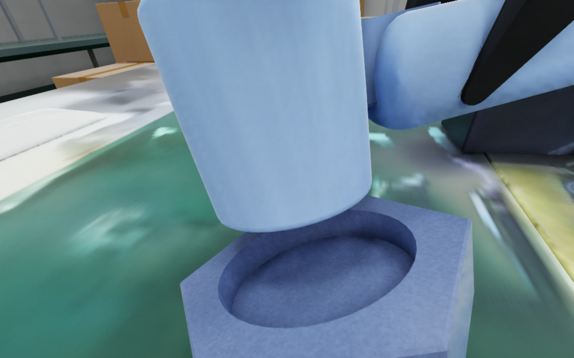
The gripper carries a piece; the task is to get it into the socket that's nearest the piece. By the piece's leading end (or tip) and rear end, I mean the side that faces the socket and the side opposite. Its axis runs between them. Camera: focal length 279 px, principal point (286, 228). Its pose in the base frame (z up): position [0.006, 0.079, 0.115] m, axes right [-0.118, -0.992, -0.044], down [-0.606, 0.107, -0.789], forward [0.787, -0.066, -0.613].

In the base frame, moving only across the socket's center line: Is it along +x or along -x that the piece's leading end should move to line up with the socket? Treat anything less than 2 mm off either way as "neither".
-x

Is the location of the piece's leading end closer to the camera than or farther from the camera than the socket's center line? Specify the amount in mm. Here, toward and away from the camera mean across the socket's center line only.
19.5 mm farther

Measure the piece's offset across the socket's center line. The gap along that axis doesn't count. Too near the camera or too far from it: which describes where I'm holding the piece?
Too far from it.

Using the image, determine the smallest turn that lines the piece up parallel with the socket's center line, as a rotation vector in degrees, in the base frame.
[-4, 3, 0]

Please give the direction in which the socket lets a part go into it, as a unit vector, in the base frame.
[-0.25, -0.22, -0.94]

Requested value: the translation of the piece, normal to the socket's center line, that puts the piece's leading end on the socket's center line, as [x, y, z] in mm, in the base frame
[-18.9, 0.8, 4.9]

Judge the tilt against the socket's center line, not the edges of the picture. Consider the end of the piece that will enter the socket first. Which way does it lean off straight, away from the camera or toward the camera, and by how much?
Away from the camera, 3°

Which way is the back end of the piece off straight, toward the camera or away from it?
Toward the camera, by 3°.

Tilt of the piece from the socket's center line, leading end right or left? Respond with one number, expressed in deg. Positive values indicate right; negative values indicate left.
-4

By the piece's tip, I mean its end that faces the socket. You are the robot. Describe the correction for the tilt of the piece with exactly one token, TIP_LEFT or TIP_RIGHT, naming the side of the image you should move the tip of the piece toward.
TIP_RIGHT
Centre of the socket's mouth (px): (310, 253)
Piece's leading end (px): (292, 195)
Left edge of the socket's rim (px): (219, 280)
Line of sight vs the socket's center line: 60 degrees
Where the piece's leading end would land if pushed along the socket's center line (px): (302, 227)
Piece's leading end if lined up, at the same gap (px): (298, 215)
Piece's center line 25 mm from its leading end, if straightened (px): (269, 120)
